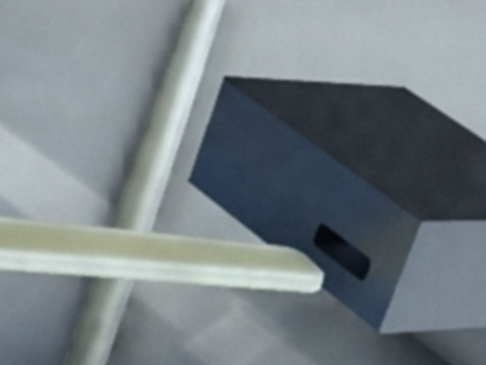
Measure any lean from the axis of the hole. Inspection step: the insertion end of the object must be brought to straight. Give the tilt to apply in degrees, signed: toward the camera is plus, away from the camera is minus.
-10.5°
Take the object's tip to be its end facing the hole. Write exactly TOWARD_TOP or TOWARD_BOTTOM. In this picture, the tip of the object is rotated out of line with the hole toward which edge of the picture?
TOWARD_BOTTOM
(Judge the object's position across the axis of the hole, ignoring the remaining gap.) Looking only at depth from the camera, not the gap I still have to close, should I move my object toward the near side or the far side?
Toward the near side.
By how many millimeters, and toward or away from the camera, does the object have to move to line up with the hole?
1.2 mm toward the camera.
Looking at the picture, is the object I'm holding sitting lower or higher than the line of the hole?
lower
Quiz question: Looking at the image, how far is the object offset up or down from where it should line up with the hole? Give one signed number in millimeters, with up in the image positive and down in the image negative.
-2.3 mm
